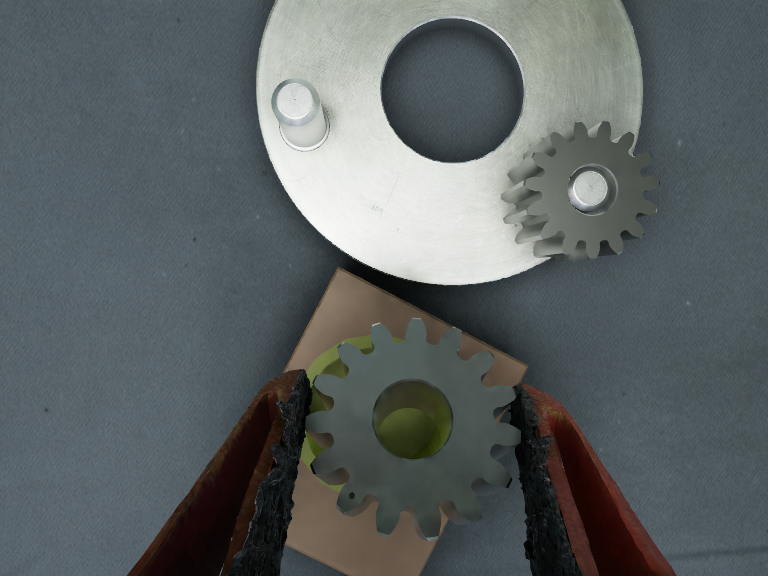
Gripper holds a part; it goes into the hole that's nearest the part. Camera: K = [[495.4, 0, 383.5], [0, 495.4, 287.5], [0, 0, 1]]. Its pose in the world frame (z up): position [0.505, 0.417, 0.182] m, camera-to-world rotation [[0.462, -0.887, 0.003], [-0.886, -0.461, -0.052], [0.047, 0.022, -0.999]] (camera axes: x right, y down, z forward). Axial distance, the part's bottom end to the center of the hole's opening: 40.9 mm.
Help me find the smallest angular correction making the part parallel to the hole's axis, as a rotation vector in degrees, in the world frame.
[16, -23, 0]
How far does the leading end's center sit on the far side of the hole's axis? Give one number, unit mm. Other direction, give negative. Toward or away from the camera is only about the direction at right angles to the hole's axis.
-4.9
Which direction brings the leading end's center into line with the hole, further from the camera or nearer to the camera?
Further
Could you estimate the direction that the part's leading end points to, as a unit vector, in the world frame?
[-0.38, -0.26, -0.89]
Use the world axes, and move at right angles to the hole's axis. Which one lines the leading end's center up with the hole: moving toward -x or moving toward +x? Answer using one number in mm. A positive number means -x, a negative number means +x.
8.7
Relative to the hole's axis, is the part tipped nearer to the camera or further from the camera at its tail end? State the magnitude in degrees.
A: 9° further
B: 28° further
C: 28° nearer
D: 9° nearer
C
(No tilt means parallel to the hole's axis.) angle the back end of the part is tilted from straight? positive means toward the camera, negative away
+28°
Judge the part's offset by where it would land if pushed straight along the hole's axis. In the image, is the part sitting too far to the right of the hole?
Yes
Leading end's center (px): (408, 439)
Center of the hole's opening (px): (375, 417)
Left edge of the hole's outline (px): (304, 432)
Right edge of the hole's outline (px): (445, 403)
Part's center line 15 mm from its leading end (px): (410, 428)
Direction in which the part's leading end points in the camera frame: [0.02, 0.44, 0.90]
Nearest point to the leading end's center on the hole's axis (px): (380, 466)
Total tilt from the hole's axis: 28°
